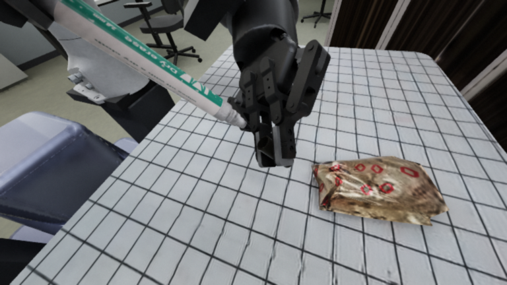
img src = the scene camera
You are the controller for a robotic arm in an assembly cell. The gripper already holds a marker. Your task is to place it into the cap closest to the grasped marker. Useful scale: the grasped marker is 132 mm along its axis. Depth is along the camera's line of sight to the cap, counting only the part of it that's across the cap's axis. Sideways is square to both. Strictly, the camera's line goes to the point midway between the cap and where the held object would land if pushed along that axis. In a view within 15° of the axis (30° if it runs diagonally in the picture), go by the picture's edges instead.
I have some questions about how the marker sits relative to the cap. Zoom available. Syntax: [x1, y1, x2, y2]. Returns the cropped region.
[190, 70, 290, 170]
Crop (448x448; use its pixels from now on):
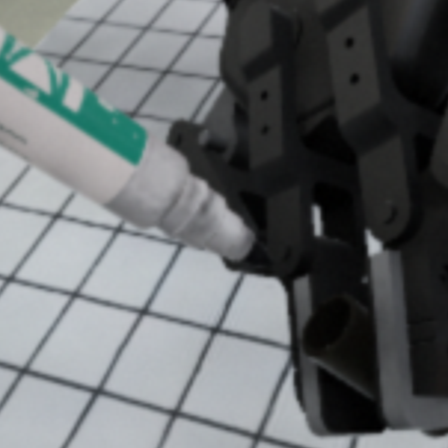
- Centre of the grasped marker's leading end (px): (272, 264)
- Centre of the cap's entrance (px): (327, 324)
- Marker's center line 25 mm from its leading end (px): (174, 201)
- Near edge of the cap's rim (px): (340, 335)
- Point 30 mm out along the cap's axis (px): (224, 245)
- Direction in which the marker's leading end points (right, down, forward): [0.71, 0.42, 0.56]
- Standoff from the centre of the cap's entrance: 18.2 mm
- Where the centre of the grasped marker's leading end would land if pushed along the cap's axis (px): (330, 310)
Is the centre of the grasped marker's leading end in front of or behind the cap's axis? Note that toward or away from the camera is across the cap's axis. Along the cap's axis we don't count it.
Behind
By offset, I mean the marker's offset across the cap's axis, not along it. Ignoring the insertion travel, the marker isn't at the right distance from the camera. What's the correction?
Bring it closer to the camera.
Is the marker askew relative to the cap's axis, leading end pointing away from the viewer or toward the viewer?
Away
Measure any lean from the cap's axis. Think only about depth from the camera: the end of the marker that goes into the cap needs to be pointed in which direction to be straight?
Toward the camera
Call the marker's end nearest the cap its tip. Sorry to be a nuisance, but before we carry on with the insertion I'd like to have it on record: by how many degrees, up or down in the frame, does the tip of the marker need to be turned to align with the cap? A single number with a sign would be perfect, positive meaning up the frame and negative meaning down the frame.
-5°
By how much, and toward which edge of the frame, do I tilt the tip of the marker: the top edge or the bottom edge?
5° toward the bottom edge
